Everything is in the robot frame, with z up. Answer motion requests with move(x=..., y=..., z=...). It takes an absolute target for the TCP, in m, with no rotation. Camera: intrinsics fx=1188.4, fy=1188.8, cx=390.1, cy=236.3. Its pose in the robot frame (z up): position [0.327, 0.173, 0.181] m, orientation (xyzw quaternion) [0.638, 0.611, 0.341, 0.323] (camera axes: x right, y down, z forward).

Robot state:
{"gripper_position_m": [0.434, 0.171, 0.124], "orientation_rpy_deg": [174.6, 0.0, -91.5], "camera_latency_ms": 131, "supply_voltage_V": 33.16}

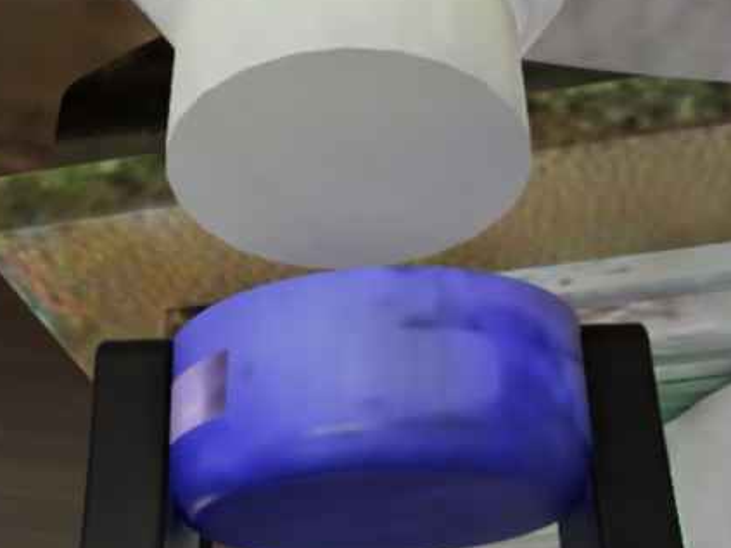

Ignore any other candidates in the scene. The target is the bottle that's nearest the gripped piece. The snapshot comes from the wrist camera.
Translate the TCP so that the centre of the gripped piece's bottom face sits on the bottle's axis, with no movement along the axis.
move(x=0.426, y=0.169, z=0.124)

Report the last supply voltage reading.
33.16 V

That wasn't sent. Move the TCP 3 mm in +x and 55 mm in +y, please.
move(x=0.437, y=0.226, z=0.124)
